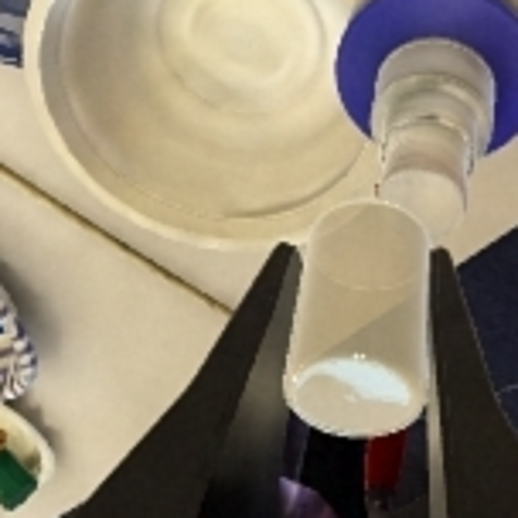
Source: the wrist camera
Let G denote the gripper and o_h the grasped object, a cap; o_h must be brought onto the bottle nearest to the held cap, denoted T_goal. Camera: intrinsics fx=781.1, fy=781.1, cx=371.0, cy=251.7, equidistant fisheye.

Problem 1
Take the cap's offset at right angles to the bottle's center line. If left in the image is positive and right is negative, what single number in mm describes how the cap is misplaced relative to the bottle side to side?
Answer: +8.2 mm
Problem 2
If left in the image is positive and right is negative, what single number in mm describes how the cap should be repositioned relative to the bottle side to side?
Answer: -8.2 mm
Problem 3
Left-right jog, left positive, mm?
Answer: -8.2 mm
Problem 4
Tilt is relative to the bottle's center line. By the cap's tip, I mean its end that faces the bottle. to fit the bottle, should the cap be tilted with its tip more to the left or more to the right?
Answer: right
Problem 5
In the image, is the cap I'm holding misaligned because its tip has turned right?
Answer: No
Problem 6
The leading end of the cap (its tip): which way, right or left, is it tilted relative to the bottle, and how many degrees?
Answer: Left, 3°
